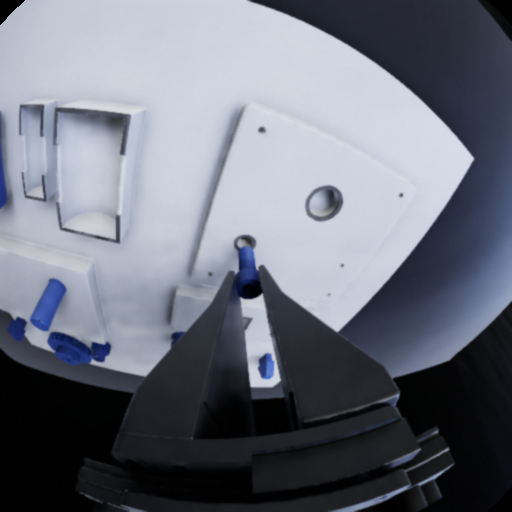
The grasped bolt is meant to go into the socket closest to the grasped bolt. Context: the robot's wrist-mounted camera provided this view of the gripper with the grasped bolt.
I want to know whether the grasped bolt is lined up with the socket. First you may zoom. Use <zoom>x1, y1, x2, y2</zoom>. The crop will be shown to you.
<zoom>190, 220, 290, 320</zoom>
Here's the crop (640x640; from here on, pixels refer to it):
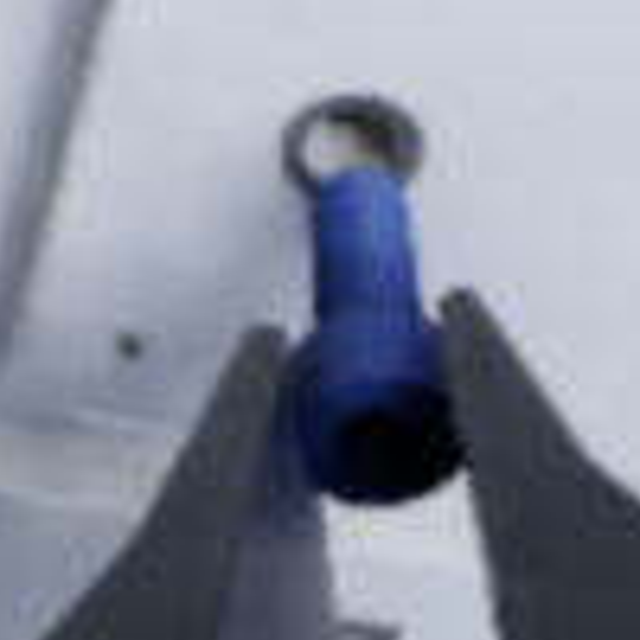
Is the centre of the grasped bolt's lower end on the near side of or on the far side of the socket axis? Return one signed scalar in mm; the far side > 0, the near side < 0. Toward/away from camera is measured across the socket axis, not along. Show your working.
Leading end at (358, 208), socket at (352, 152)
Gap along the axis ≈ 8.1 mm
Pushed straight in, it lands at (352, 149)
Its miss has a component of 3.5 px to the near side
Scale that way ≈ 8.96 px/mm
Offset = 3.5 / 8.96 = 0.4 mm
Final answer: -0.4
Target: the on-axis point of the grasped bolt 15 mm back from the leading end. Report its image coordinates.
(369, 324)
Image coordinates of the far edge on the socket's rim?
(356, 191)
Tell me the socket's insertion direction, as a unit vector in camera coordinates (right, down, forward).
[-0.10, -0.65, 0.75]
